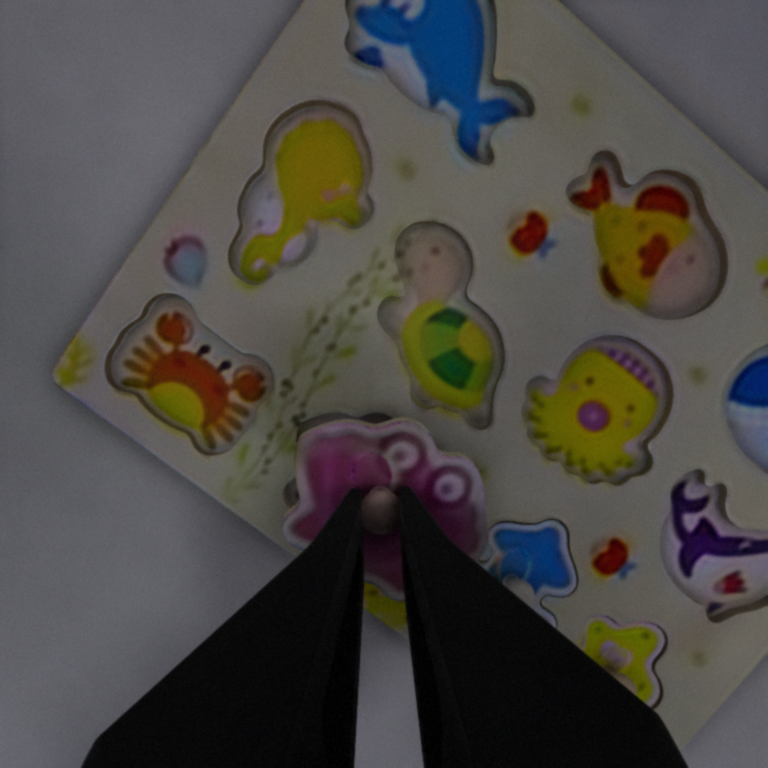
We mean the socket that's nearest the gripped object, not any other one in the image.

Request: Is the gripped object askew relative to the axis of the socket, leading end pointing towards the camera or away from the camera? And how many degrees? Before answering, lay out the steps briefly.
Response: Leading end at [387, 502]
10 mm back along its center line: [388, 519]
If it were straight, that would be at [388, 516]
The difference has a component of 3.2 px away from the camera
At about 3.44 px/mm, that's 3.2 / 3.44 = 0.9 mm
Its rear end leans asin(0.9 / 10) = 5° that way, so its leading end points towards the camera
Answer: 5° towards

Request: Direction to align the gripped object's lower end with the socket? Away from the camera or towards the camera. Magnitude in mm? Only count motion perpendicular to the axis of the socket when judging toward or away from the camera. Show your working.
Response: Leading end at [387, 502], socket at [364, 480]
Gap along the axis ≈ 35.9 mm
Pushed straight in, it lands at [384, 465]
Its miss has a component of 14.6 px towards the camera
Scale that way ≈ 2.46 px/mm
Offset = 14.6 / 2.46 = 5.9 mm
Answer: 5.9 mm away

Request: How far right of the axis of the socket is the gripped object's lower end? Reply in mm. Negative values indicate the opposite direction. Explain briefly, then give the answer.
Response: Leading end at [387, 502], socket at [364, 480]
Gap along the axis ≈ 35.9 mm
Pushed straight in, it lands at [384, 465]
Its miss has a component of 19.8 px right
Scale that way ≈ 2.54 px/mm
Offset = 19.8 / 2.54 = 7.8 mm
Answer: 7.8
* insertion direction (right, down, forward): [-0.02, -0.10, 0.99]
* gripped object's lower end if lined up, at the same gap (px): [361, 520]
